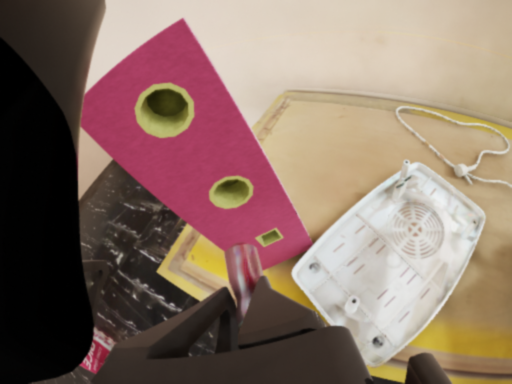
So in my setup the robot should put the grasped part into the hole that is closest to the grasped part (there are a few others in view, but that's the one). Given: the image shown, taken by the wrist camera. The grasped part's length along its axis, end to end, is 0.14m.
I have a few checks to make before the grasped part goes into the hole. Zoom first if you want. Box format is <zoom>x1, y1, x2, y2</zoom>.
<zoom>120, 150, 310, 340</zoom>
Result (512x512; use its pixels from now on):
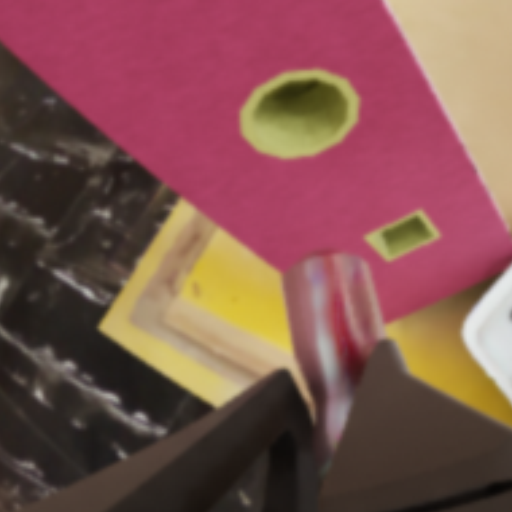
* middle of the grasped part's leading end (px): (321, 260)
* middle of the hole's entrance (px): (300, 116)
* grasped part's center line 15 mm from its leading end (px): (333, 318)
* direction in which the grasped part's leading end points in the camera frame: [-0.22, -0.75, 0.62]
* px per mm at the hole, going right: 3.8
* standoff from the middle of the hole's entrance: 37.6 mm
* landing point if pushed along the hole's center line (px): (292, 145)
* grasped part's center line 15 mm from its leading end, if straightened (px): (335, 315)
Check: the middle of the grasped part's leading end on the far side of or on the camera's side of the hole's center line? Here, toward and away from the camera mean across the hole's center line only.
far side
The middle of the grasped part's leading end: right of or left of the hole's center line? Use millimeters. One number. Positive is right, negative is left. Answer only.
-3.9
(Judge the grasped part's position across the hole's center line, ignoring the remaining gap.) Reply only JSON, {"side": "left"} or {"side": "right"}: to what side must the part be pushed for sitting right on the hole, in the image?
{"side": "right"}
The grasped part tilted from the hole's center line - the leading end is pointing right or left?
right
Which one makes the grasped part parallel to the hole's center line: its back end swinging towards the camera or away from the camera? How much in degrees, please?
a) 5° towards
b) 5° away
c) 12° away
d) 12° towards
a
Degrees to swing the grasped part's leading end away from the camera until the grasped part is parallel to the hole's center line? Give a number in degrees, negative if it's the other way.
5
